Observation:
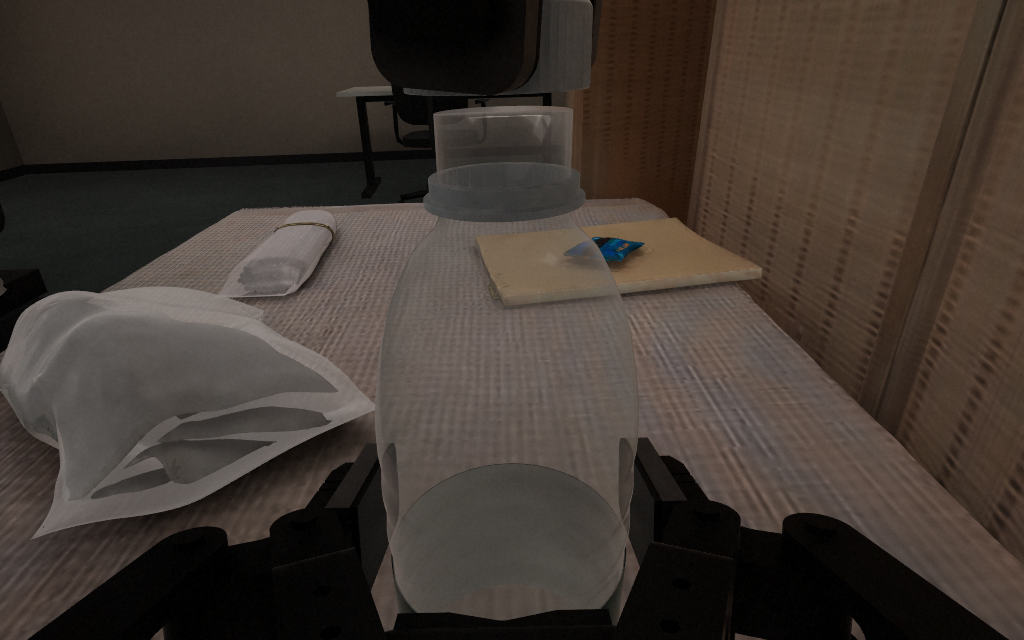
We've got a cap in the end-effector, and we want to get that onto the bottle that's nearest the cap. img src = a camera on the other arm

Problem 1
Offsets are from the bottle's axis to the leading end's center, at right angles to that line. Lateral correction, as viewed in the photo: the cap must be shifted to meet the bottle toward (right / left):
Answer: Right
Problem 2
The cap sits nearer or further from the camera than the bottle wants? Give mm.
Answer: Nearer, 10.1 mm.
